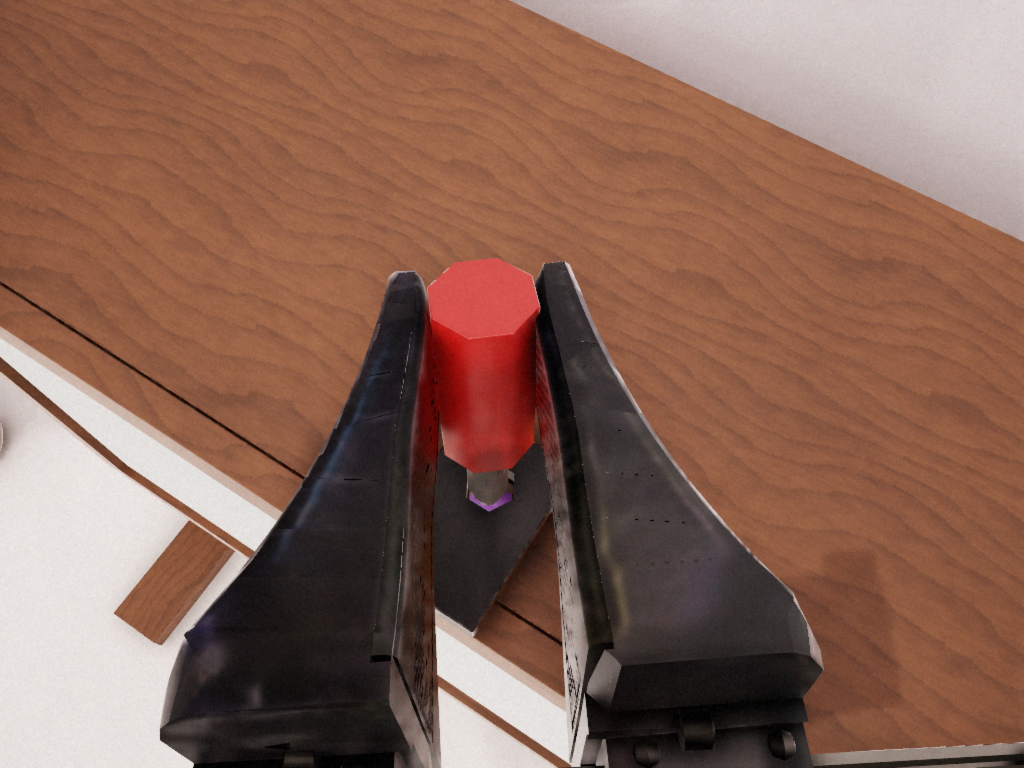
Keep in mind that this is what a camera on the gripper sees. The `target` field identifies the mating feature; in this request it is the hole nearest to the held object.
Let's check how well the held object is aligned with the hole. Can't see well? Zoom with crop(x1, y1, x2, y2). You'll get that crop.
crop(380, 400, 560, 580)
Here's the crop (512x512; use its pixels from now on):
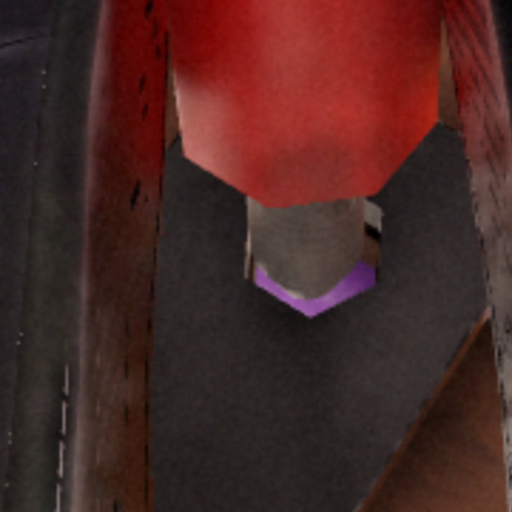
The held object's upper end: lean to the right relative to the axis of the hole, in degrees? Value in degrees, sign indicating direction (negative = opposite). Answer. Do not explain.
0
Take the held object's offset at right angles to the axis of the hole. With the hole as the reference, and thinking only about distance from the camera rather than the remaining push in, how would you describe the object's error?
Closer to the camera than the target
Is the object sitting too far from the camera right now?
No
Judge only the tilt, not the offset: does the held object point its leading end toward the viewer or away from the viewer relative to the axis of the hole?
toward
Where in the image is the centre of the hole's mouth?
(313, 243)
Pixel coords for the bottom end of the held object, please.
(308, 276)
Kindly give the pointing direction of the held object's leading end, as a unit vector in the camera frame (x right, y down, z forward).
[-0.01, 0.62, 0.79]
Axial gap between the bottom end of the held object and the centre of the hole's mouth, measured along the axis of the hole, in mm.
2.0 mm
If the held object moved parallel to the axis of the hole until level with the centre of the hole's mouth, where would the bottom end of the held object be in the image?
(308, 284)
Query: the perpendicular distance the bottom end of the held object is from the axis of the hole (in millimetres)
3.1 mm
